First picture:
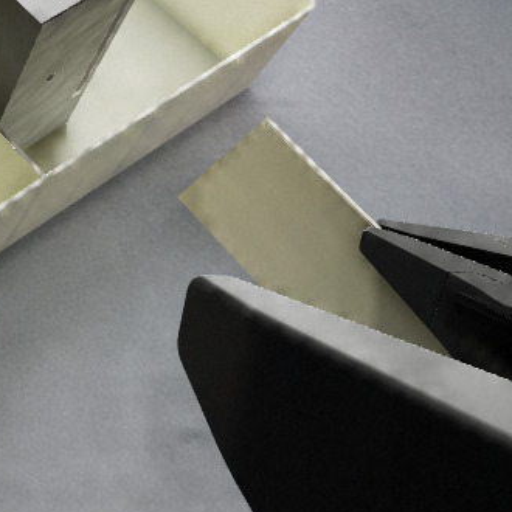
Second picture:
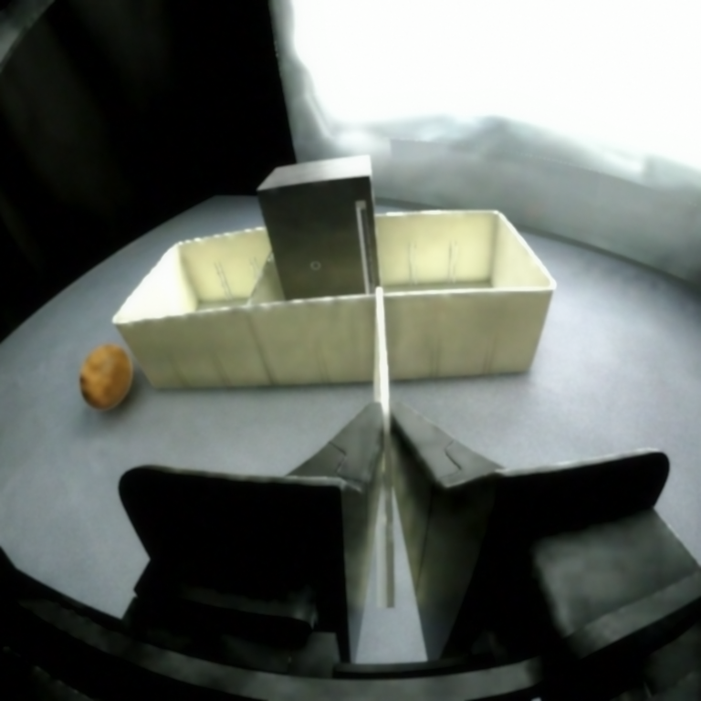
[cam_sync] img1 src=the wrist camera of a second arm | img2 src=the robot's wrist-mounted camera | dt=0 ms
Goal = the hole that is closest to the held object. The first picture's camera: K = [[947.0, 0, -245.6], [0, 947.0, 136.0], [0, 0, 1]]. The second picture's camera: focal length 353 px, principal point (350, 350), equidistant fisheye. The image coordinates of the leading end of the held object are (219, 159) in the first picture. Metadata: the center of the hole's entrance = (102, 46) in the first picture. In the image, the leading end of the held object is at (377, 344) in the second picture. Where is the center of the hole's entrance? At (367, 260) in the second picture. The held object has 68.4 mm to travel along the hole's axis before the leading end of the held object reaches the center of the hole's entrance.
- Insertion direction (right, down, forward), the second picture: [0.03, -0.69, 0.73]

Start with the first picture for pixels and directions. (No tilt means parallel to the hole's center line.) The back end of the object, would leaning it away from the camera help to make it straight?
No

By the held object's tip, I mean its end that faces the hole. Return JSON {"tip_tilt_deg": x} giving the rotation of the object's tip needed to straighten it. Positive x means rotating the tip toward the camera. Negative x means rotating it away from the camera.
{"tip_tilt_deg": -4}
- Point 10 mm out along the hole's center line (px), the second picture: (367, 268)
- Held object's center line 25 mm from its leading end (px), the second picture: (379, 387)
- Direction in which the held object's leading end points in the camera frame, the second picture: [0.02, -0.75, 0.67]
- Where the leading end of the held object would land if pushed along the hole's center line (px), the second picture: (374, 270)
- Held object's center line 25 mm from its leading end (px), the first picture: (263, 204)
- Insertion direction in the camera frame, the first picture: [-0.56, -0.71, 0.43]

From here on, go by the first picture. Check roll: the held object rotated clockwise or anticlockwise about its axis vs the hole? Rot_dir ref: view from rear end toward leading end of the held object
Clockwise
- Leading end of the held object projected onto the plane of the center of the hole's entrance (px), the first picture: (103, 51)
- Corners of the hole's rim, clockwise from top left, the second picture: (356, 208), (365, 207), (375, 306), (368, 306)
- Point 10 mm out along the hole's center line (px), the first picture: (118, 61)

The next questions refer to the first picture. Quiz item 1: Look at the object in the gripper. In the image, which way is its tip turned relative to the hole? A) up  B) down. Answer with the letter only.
A

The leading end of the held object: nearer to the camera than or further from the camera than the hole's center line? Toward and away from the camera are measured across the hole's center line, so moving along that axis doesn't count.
Further
